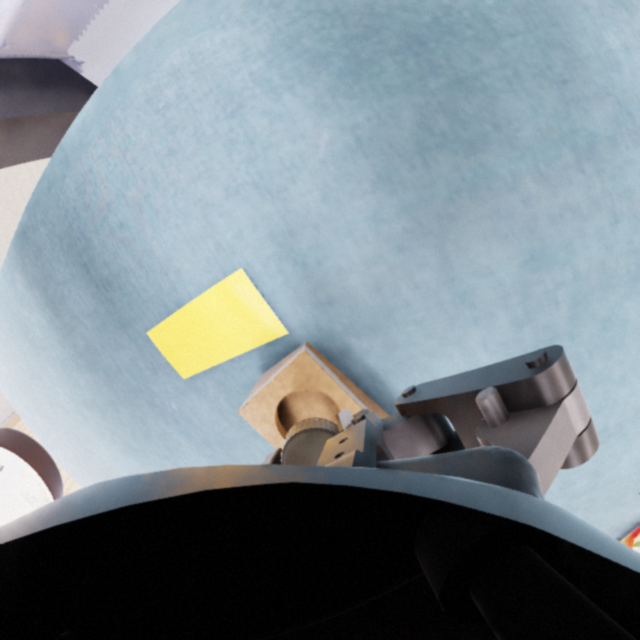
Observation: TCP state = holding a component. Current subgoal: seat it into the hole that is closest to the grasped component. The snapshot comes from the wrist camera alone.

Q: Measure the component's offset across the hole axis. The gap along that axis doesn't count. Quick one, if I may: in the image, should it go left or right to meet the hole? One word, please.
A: left

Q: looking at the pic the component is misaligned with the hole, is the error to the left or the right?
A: to the right

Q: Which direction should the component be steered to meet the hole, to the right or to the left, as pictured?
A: It should be steered to the left.

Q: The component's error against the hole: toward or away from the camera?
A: Away

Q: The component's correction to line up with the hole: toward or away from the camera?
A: Toward

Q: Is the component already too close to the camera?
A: No

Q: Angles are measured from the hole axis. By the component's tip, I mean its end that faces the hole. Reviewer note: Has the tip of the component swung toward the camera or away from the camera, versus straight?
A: The tip has swung 9° away from the camera.

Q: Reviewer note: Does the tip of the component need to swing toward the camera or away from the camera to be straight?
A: The tip needs to swing 9° toward the camera.
